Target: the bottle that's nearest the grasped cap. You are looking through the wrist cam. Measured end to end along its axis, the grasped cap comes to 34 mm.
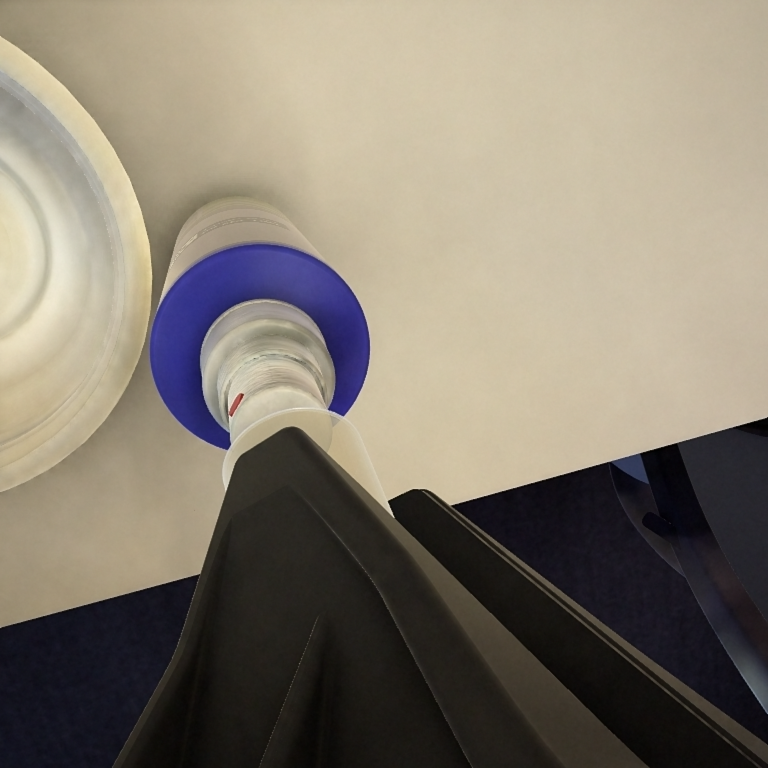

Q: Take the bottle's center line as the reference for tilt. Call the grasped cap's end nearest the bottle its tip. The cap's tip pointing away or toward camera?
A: toward
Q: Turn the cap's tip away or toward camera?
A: away
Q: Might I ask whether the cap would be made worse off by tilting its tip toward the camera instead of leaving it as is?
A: Yes
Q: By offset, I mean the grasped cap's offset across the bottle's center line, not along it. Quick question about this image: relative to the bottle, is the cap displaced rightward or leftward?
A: It's displaced rightward.
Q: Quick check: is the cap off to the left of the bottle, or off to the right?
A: It's off to the right.
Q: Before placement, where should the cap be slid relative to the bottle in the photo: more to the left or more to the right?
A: It should be slid more to the left.
